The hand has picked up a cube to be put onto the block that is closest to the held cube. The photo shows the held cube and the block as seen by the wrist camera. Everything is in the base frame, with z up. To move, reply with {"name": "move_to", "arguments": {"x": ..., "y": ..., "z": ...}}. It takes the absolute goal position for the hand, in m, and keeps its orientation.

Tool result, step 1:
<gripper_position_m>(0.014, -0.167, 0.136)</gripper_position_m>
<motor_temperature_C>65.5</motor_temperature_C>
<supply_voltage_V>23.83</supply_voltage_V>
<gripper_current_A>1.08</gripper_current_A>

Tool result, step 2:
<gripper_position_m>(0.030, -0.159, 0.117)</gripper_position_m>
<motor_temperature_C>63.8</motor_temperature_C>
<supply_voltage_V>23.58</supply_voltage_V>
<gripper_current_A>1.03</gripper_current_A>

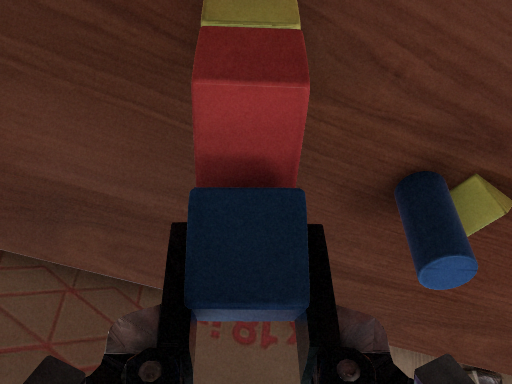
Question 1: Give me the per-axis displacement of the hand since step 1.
(0.016, 0.008, -0.019)
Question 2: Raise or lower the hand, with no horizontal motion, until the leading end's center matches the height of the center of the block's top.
{"name": "move_to", "arguments": {"x": 0.030, "y": -0.159, "z": 0.109}}
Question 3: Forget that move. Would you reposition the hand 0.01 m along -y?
{"name": "move_to", "arguments": {"x": 0.030, "y": -0.169, "z": 0.117}}
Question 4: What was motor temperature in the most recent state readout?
63.8 C
